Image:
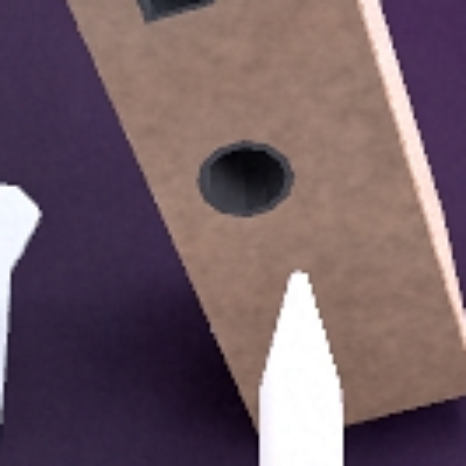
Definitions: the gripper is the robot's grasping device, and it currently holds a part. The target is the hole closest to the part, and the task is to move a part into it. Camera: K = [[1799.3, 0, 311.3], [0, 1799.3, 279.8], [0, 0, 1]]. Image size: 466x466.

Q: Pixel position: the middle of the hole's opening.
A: (245, 179)

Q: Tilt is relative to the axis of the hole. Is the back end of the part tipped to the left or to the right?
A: left

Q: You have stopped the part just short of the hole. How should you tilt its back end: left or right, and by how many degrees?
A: Right, 5°

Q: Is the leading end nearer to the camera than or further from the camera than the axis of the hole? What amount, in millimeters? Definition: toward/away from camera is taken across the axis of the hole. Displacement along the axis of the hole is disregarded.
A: nearer, 6 mm

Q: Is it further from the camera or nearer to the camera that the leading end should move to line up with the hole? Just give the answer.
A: further

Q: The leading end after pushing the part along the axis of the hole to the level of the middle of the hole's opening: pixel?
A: (281, 136)

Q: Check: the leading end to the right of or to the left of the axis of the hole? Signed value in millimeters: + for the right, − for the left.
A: +5

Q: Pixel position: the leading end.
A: (298, 273)

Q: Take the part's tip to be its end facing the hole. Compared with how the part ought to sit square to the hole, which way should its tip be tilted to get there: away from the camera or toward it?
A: Away from the camera

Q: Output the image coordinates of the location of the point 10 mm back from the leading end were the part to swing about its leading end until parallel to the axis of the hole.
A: (306, 335)
